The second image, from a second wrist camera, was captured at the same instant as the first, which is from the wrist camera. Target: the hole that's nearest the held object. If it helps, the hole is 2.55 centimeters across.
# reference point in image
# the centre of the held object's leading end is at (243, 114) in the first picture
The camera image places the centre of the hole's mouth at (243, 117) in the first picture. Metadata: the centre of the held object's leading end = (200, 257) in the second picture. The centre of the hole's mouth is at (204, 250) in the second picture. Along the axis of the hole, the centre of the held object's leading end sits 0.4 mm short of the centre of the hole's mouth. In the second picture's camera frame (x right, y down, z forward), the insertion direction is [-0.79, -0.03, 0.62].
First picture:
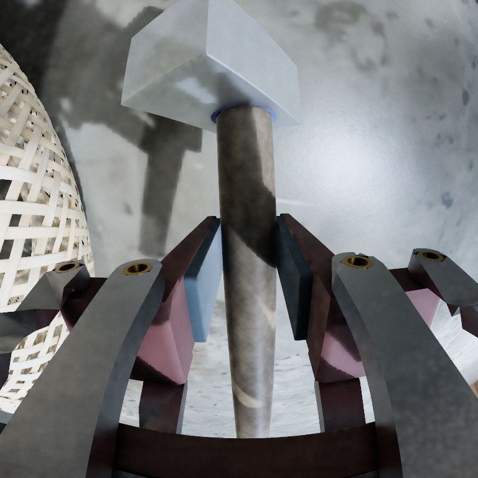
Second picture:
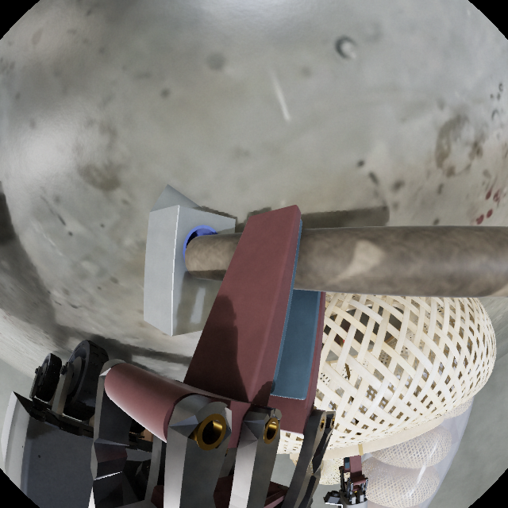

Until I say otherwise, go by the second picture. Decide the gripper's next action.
Shift the held object 3.8 mm toward the top of the picture and 3.0 mm to the far side. Then guide it straight in.
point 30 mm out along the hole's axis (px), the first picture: (244, 182)
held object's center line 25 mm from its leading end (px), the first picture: (246, 169)
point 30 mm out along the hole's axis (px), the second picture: (244, 251)
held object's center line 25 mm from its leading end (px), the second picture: (232, 258)
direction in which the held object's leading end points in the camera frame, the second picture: [-0.78, -0.01, 0.62]
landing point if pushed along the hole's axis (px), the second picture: (199, 257)
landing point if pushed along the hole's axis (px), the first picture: (243, 113)
